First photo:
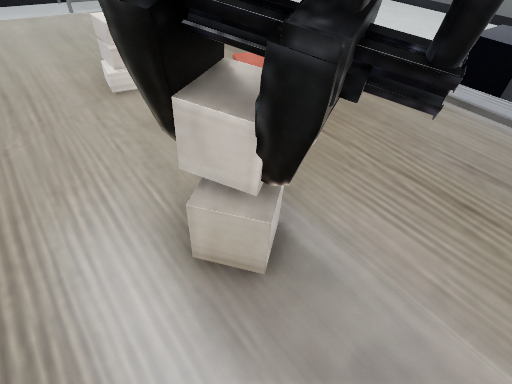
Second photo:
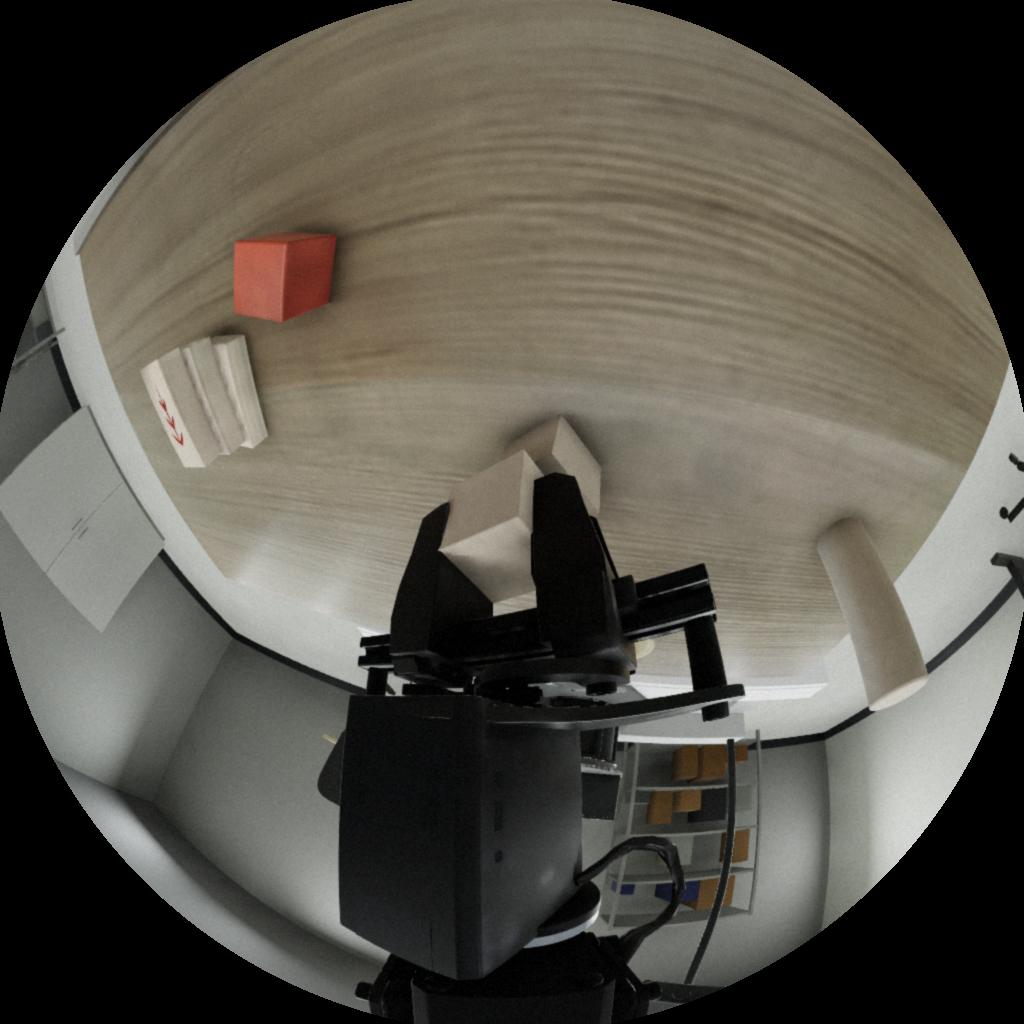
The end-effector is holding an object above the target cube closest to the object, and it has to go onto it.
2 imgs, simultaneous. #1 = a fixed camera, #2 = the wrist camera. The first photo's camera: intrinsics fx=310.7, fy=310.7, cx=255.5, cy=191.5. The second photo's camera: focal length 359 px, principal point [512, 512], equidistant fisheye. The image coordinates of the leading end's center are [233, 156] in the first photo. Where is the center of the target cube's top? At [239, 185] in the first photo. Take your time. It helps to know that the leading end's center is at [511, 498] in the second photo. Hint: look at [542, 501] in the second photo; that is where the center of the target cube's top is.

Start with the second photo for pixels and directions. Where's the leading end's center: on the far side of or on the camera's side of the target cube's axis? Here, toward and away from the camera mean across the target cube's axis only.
Camera's side
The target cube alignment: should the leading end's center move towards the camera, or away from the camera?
Away
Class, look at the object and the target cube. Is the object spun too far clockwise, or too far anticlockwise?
clockwise
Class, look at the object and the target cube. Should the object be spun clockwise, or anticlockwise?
anticlockwise
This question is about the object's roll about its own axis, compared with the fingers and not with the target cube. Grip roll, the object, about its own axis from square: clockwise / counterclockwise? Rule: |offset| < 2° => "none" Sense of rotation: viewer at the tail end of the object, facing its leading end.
Counterclockwise
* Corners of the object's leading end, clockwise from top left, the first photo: [214, 123], [281, 145], [256, 197], [178, 169]
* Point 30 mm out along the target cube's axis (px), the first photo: [241, 106]
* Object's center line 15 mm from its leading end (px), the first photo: [236, 123]
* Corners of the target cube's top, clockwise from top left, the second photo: [485, 489], [551, 452], [600, 513], [534, 541]
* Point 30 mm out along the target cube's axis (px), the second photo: [527, 569]
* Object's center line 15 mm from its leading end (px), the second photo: [507, 531]
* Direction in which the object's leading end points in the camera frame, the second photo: [0.07, -0.69, 0.72]
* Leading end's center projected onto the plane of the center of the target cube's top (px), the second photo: [514, 489]
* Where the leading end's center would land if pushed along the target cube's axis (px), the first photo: [233, 167]
